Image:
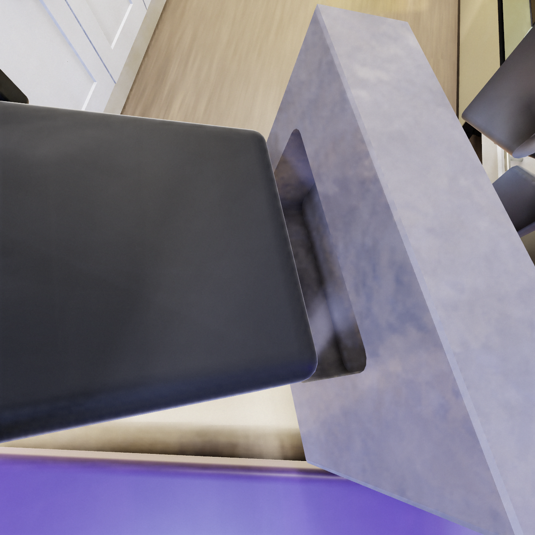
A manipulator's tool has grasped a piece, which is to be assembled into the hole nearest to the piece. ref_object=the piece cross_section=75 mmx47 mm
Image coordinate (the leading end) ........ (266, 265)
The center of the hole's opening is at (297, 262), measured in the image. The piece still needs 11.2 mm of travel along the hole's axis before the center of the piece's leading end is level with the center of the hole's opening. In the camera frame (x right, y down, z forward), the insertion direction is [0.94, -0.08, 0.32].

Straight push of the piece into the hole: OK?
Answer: Not yet. Tilt the piece's tail end 3° away from the viewer, pivoting on its leading end. Then push it straight in.
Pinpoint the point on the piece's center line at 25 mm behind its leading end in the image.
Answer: (189, 269)
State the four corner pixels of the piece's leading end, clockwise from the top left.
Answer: (267, 131), (325, 369), (265, 385), (234, 209)
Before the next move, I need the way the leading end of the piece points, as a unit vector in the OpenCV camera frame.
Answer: [0.93, -0.05, 0.37]
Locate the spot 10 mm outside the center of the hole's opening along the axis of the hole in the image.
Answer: (270, 265)
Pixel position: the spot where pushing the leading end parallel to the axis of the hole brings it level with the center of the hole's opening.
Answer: (297, 263)
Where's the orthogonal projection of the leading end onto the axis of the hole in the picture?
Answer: (266, 265)
